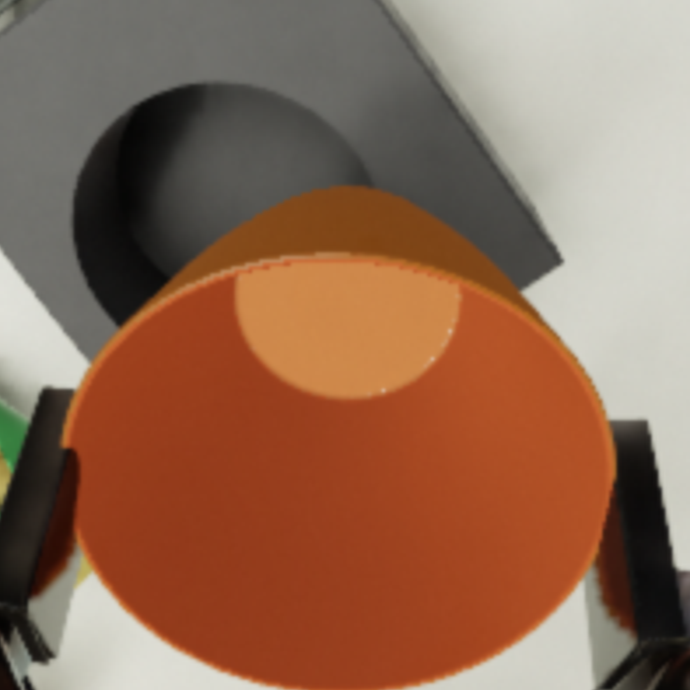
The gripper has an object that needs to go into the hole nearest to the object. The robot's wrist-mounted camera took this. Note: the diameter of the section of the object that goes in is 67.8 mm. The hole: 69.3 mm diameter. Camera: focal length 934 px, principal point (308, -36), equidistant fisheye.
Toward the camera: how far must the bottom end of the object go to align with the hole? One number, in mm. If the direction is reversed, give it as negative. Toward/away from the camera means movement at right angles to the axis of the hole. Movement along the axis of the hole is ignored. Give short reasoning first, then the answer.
Leading end at (347, 297), hole at (224, 237)
Gap along the axis ≈ 3.1 mm
Pushed straight in, it lands at (348, 292)
Its miss has a component of 26.8 px away from the camera
Scale that way ≈ 4.19 px/mm
Offset = 26.8 / 4.19 = 6.4 mm
So: 6.4
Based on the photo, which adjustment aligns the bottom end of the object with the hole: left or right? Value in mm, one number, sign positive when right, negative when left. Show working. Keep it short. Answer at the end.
Leading end at (347, 297), hole at (224, 237)
Gap along the axis ≈ 3.1 mm
Pushed straight in, it lands at (348, 292)
Its miss has a component of 132.5 px right
Scale that way ≈ 4.62 px/mm
Offset = 132.5 / 4.62 = 28.7 mm
So: -28.7
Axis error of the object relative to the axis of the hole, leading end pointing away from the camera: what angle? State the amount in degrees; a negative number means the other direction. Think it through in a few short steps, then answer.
Leading end at (347, 297)
50 mm back along its center line: (342, 410)
If it were straight, that would be at (341, 417)
The difference has a component of 7.6 px toward the camera
At about 5.03 px/mm, that's 7.6 / 5.03 = 1.5 mm
Its rear end leans asin(1.5 / 50) = 2° that way, so its leading end points away from the camera
So: 2
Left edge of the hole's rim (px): (72, 200)
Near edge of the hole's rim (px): (255, 85)
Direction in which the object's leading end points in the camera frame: [0.06, -0.04, 1.00]
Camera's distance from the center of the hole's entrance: 20.5 cm
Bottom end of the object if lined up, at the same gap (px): (222, 243)
